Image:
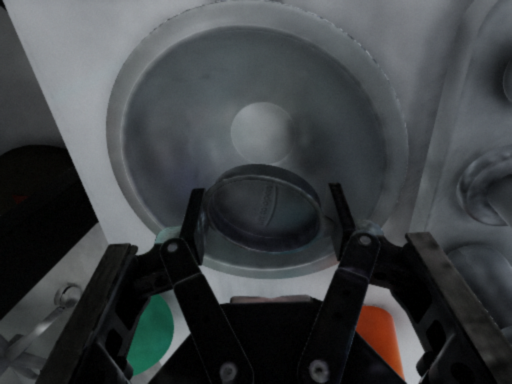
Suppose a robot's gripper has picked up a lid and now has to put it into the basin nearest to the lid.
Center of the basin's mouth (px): (246, 176)
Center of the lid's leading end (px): (264, 205)
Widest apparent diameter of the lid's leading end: 111 px
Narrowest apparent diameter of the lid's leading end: 71 px
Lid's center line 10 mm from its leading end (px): (261, 219)
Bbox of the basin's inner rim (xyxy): [122, 27, 385, 269]
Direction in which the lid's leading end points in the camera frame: [0.19, -0.72, 0.67]
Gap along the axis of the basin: 9 mm
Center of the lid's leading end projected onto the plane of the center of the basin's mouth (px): (267, 196)
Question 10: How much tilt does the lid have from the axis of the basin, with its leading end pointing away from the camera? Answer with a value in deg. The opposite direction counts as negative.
-15
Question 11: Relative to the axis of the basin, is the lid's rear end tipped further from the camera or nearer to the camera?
Further
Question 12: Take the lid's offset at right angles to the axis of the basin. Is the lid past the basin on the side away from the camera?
Yes
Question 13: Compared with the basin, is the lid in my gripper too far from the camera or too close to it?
It's too far from the camera.
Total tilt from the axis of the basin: 15°
